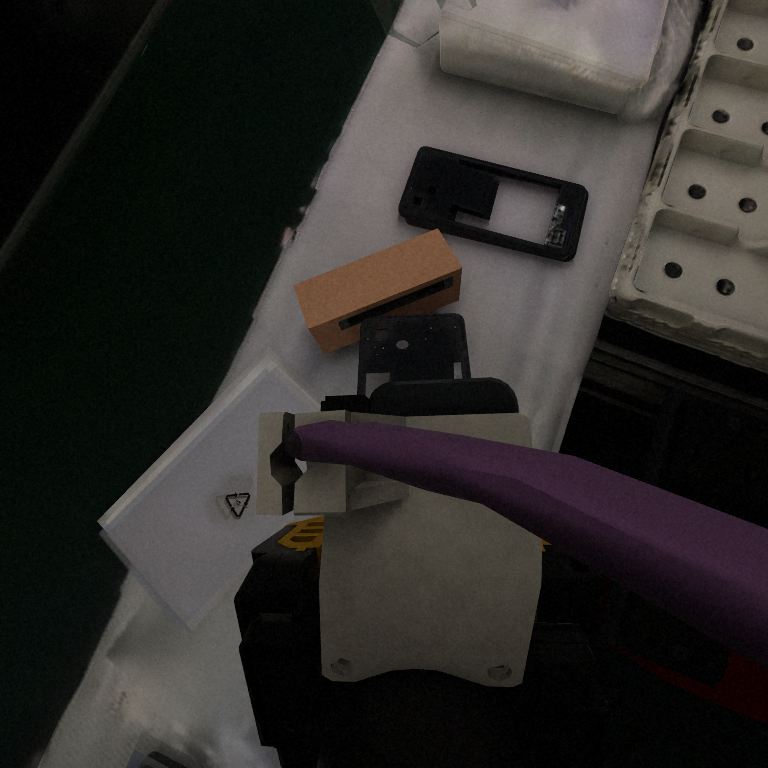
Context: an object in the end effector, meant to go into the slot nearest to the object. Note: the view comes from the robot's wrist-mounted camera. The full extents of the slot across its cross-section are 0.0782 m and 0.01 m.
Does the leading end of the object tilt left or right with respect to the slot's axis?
Right

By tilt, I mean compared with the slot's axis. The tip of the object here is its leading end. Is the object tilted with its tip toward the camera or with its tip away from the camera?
It's tilted 8° with its tip away from the camera.

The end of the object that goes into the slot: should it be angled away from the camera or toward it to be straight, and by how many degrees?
Toward the camera, 8°

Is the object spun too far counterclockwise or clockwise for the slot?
Clockwise

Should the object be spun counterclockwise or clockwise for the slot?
Counterclockwise

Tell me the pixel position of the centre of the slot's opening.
(396, 303)

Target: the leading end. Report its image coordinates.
(411, 317)

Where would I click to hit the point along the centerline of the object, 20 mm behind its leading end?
(412, 339)

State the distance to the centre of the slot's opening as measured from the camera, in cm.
27.5 cm

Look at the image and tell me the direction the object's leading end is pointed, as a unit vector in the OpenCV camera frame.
[0.01, -0.89, 0.46]

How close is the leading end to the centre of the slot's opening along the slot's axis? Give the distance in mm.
16 mm

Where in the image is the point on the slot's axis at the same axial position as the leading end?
(404, 319)

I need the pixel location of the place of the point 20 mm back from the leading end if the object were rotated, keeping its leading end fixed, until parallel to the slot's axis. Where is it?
(422, 338)

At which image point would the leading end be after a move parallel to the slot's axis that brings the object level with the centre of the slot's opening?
(403, 301)

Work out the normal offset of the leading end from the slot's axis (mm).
6 mm
